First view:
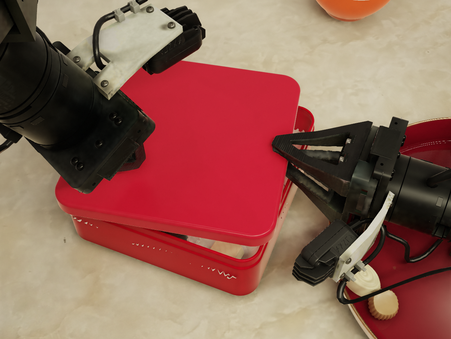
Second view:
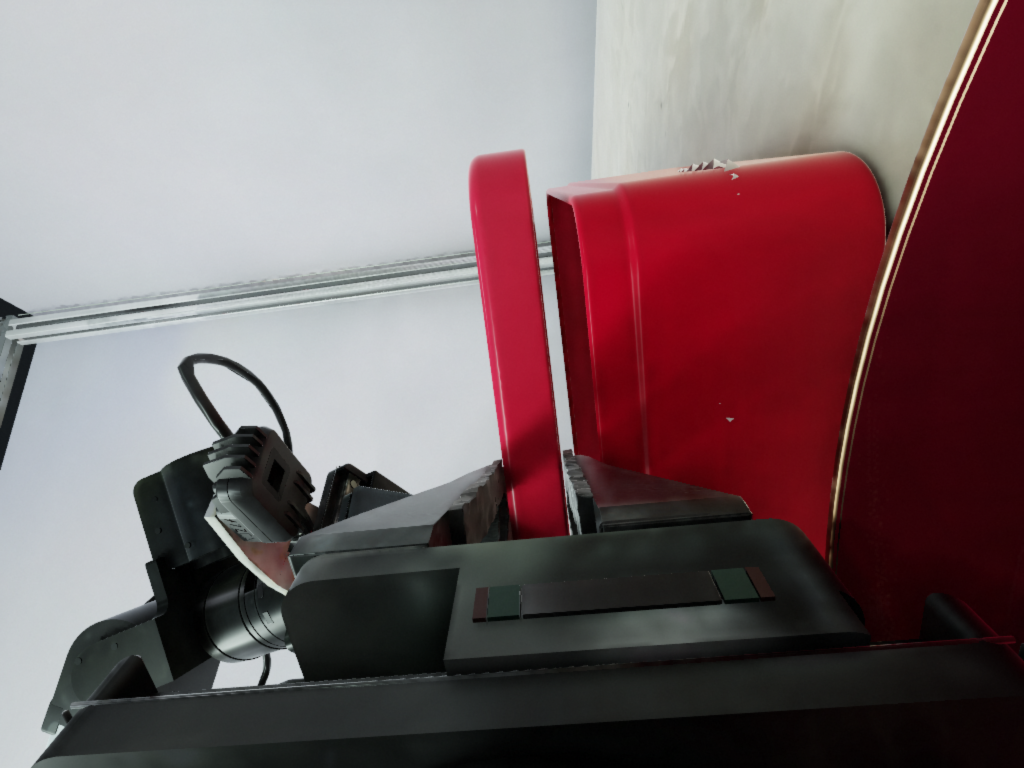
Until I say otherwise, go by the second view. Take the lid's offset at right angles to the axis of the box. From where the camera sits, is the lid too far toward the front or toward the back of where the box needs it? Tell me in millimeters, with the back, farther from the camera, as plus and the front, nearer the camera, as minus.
+7.8 mm
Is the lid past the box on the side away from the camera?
Yes
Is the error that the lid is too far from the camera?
Yes
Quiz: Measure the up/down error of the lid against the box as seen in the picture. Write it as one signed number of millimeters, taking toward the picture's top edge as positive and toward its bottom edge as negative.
+1.7 mm
